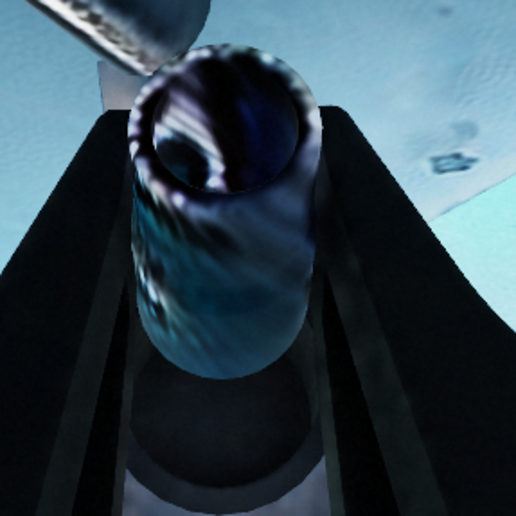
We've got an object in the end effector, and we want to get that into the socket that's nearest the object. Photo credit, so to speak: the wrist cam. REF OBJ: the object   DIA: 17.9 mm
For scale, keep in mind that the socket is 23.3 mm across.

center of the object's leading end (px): [223, 289]
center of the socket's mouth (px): [221, 371]
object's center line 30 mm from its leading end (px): [225, 138]
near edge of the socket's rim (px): [215, 488]
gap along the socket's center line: 17.7 mm
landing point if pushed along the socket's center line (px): [220, 351]
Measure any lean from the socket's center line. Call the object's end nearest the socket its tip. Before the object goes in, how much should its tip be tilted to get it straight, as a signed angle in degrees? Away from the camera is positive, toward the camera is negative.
+2°
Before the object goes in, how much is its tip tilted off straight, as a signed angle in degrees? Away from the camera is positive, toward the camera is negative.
-2°
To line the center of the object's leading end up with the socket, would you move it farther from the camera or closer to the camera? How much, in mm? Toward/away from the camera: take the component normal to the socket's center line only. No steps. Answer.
closer, 2.3 mm
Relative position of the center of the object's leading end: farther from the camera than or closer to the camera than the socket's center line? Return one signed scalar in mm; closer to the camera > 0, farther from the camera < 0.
-2.3
